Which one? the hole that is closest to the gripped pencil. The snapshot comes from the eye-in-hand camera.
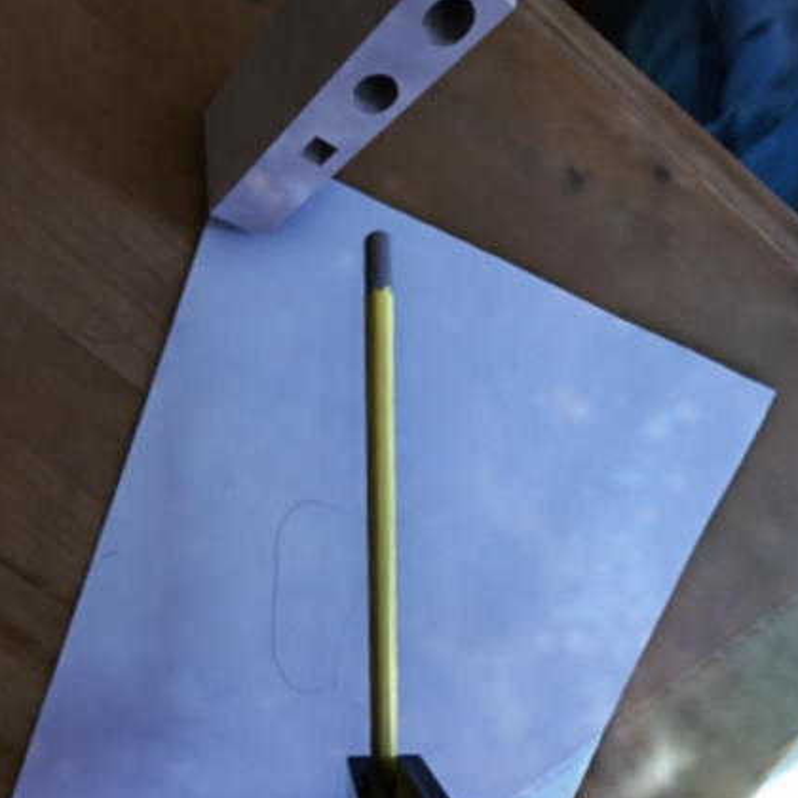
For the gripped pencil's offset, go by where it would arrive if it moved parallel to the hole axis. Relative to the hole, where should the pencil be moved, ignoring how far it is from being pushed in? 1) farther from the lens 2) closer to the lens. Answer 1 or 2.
1
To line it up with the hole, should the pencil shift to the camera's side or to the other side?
the other side
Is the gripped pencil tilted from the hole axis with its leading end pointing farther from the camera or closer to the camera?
Farther
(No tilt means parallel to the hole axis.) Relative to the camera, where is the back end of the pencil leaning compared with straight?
Toward the camera
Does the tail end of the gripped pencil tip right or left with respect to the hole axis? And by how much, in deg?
0 degrees
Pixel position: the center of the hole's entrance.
(375, 94)
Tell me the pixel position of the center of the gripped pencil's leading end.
(377, 238)
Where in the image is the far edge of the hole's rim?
(375, 114)
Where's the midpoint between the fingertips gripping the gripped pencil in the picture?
(382, 787)
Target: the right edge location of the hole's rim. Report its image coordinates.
(399, 91)
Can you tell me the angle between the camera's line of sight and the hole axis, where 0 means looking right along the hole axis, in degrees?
54 degrees
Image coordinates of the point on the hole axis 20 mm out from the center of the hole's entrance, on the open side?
(376, 182)
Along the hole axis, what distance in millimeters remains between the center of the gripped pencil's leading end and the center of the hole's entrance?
35 mm
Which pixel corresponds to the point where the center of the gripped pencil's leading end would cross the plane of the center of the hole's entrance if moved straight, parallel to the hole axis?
(376, 85)
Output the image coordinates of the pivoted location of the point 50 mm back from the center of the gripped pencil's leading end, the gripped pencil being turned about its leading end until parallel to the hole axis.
(379, 438)
